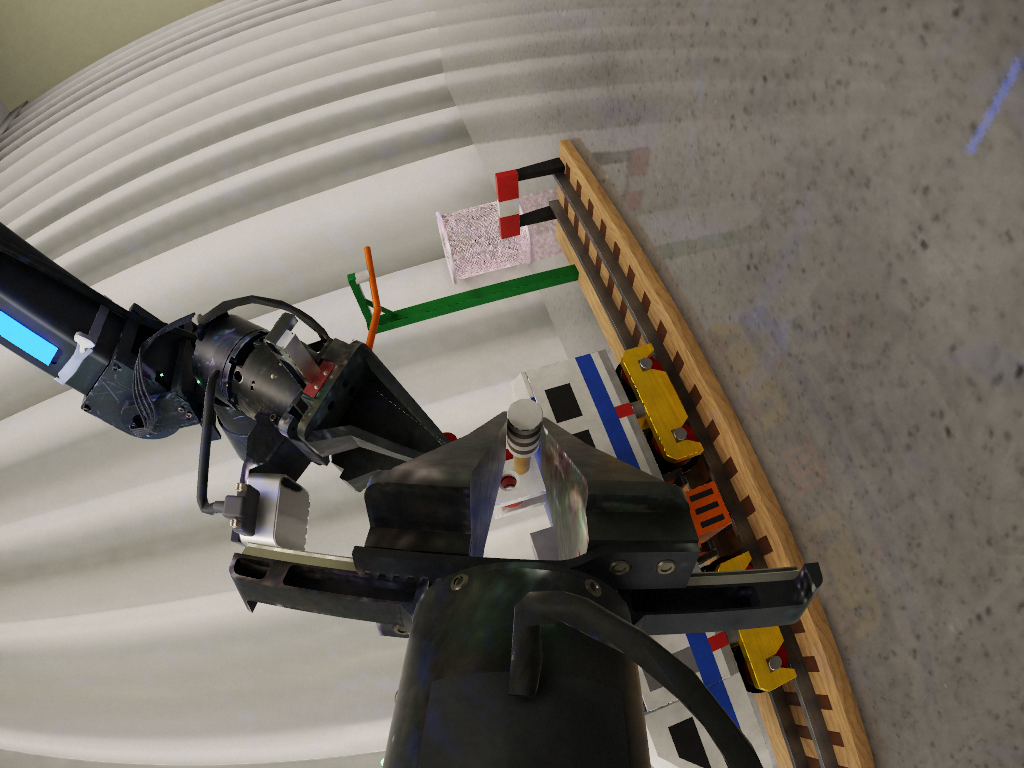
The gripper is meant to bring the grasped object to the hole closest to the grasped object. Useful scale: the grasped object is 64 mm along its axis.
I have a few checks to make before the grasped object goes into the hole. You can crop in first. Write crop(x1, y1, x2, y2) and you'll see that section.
crop(460, 410, 560, 510)
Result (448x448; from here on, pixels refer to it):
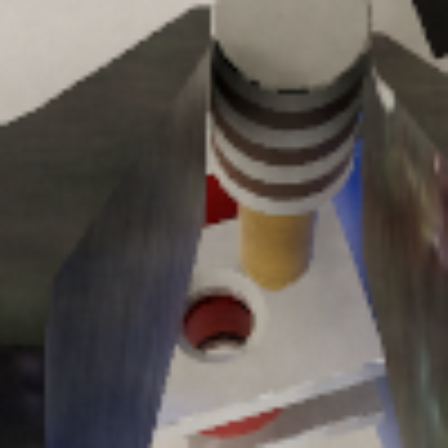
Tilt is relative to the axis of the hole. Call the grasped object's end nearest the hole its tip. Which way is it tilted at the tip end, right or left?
left
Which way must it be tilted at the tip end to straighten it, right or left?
right
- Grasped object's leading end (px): (273, 278)
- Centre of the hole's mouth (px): (215, 316)
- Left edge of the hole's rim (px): (171, 318)
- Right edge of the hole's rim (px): (260, 314)
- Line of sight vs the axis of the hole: 19°
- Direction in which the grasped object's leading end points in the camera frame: [-0.01, 0.51, 0.86]
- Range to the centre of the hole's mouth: 26.6 cm
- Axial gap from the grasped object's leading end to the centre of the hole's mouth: 10.0 mm
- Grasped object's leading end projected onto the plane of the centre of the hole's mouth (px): (273, 307)
